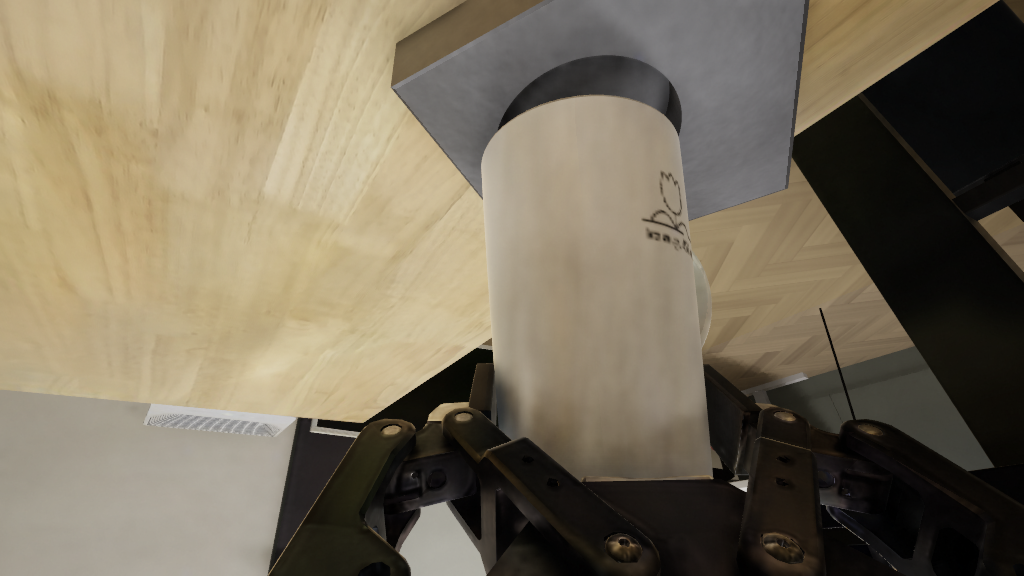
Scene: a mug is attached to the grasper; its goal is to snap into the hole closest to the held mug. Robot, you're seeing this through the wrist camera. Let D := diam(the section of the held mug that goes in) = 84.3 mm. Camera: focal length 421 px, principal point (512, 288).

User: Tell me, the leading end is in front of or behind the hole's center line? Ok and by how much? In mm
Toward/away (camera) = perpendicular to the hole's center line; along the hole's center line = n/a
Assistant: 8 mm in front
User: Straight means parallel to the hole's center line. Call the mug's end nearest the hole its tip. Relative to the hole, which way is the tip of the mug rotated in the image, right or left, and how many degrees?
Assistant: Right, 7 degrees
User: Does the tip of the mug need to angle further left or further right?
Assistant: Further left
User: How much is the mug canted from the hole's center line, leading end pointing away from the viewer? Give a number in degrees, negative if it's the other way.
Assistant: -11
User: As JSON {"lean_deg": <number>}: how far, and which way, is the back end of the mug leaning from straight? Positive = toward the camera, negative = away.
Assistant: {"lean_deg": -11}
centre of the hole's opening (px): (586, 146)
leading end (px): (576, 166)
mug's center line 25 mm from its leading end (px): (581, 216)
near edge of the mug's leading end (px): (556, 97)
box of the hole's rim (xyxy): [495, 55, 681, 209]
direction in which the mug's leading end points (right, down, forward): [-0.02, -0.94, 0.33]
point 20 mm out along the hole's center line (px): (593, 176)
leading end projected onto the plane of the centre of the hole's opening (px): (570, 137)
